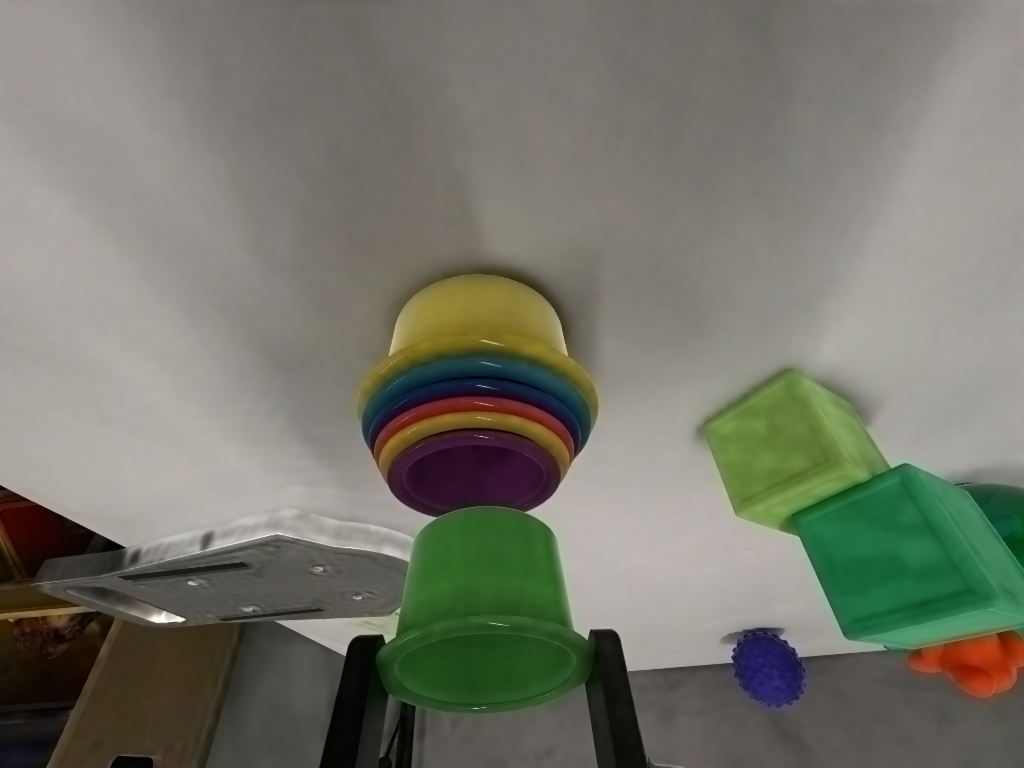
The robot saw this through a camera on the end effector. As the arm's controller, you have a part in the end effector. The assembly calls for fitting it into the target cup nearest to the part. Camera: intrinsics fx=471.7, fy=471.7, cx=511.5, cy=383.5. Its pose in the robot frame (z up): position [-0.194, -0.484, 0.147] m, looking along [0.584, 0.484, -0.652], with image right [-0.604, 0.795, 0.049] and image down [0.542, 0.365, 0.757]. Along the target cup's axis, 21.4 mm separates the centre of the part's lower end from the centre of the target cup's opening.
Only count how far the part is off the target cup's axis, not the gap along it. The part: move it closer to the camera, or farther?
Farther
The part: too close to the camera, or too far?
Too close
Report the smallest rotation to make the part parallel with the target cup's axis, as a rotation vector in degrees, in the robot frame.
[-7, 9, 0]
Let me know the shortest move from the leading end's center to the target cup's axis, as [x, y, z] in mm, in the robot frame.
[3.2, -1.7, 0.0]
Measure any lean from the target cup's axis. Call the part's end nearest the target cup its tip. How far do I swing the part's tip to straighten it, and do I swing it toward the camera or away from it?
11°, toward the camera
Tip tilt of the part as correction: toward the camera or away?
As correction, the tip should be tilted 11° toward the camera.
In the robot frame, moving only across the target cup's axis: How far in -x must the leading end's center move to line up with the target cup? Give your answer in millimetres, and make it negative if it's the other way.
-3.2
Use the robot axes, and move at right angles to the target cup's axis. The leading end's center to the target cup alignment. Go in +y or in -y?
-y
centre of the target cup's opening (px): (475, 486)
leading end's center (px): (485, 545)
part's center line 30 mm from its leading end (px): (486, 648)
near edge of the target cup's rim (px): (474, 446)
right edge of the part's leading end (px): (554, 544)
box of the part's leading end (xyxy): [415, 502, 554, 581]
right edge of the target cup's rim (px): (547, 484)
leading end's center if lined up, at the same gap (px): (475, 547)
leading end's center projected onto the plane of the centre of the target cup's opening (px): (484, 483)
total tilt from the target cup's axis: 11°
